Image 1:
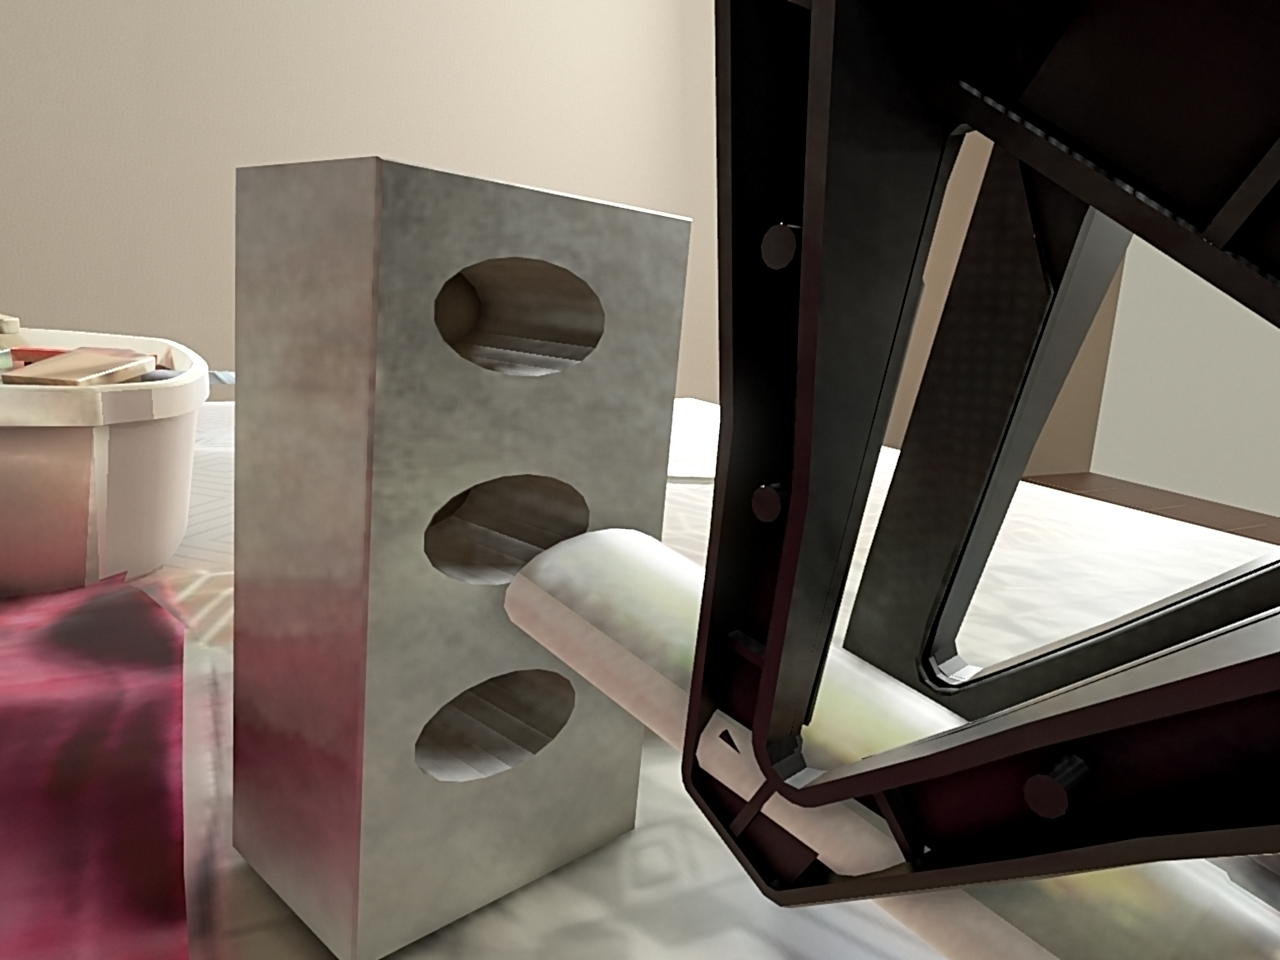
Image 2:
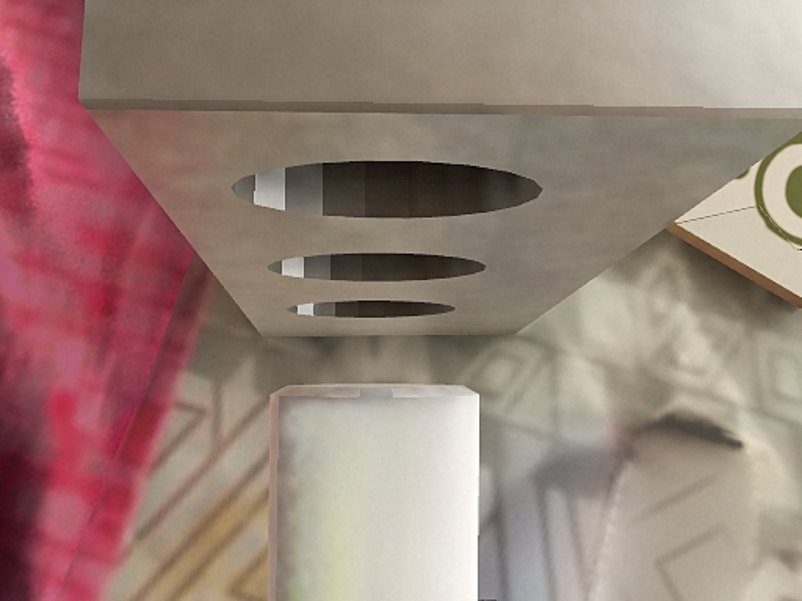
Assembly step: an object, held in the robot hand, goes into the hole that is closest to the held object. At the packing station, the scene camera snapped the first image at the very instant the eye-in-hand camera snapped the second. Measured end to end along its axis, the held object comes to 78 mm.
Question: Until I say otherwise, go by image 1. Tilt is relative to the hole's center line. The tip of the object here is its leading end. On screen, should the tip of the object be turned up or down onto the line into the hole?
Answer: down
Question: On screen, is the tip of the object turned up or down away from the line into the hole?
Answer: up
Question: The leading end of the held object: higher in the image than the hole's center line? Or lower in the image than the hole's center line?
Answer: lower
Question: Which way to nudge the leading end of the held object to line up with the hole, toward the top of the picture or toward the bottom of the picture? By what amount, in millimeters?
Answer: up, 2.3 mm
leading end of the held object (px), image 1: [584, 576]
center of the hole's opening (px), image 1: [513, 529]
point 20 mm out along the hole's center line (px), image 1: [626, 569]
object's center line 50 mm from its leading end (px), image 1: [977, 837]
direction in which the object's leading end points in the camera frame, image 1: [-0.68, -0.36, 0.63]
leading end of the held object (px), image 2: [376, 383]
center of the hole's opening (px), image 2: [377, 268]
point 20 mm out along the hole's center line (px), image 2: [380, 435]
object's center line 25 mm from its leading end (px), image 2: [373, 591]
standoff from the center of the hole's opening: 13.8 mm
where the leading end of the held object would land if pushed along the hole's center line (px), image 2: [374, 273]
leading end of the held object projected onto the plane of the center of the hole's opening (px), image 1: [510, 548]
